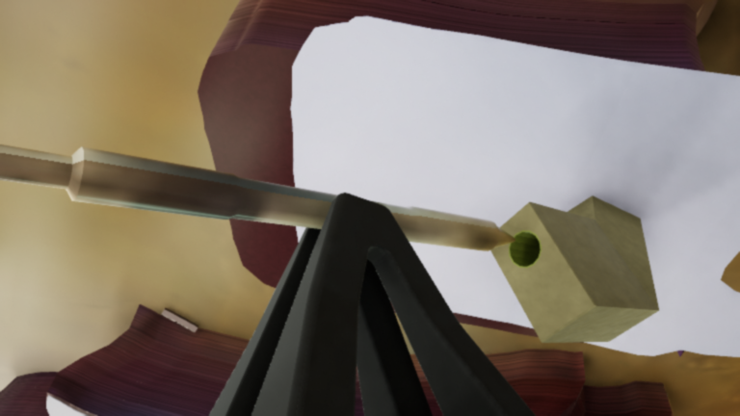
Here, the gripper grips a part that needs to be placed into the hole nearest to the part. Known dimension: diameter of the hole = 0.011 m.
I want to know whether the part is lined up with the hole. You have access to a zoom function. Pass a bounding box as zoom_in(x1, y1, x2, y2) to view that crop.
zoom_in(450, 180, 570, 300)
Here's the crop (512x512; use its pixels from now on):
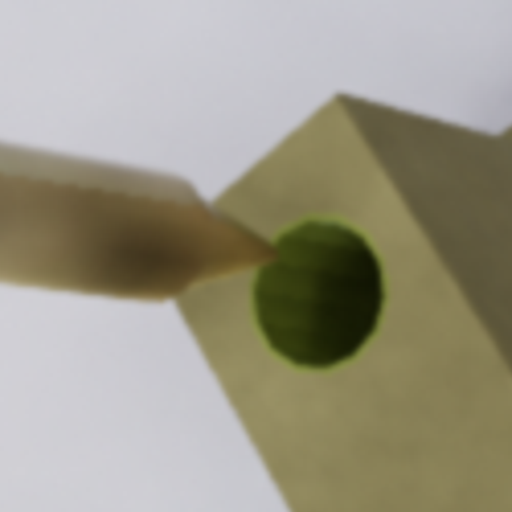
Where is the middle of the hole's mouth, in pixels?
[317, 293]
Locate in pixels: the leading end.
[273, 254]
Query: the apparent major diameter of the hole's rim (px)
147 px
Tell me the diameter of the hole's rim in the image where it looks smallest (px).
127 px
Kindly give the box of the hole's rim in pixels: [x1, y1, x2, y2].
[255, 221, 382, 367]
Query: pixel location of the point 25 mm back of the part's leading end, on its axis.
[42, 219]
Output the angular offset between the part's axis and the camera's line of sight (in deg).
38°
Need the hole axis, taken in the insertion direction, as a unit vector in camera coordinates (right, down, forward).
[0.75, 0.15, 0.65]
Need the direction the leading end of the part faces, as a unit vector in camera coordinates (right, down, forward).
[0.79, 0.13, 0.60]
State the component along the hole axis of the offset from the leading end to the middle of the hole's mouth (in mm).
0.8 mm
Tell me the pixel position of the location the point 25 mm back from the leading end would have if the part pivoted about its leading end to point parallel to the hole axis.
[59, 213]
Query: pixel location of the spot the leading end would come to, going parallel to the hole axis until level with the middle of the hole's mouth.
[279, 255]
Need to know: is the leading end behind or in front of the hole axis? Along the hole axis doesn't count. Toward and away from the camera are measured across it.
behind
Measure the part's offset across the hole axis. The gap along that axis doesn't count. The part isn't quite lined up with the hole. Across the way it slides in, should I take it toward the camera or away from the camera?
toward
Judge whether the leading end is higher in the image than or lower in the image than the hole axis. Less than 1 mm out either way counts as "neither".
higher
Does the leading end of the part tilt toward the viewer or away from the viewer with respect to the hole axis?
toward
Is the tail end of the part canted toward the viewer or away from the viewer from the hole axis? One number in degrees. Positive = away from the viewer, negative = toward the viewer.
+3
